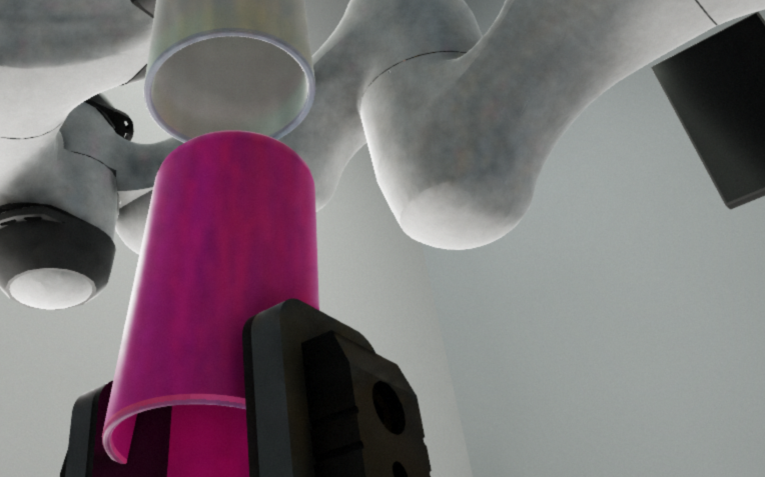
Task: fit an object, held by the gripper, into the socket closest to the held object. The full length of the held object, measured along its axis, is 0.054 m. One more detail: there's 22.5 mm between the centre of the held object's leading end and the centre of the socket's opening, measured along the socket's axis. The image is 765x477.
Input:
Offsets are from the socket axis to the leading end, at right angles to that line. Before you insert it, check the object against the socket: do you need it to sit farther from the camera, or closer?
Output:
Farther
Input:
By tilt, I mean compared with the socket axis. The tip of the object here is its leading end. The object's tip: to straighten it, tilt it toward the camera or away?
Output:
Toward, by 2°.
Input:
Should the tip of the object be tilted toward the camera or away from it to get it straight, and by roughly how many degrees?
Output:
Toward the camera, 2°
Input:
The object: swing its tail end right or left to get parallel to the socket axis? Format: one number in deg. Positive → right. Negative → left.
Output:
3
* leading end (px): (235, 174)
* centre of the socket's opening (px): (229, 95)
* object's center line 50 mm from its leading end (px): (227, 431)
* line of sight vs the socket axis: 45°
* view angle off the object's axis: 49°
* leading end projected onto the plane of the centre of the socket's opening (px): (231, 90)
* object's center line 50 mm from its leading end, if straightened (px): (246, 435)
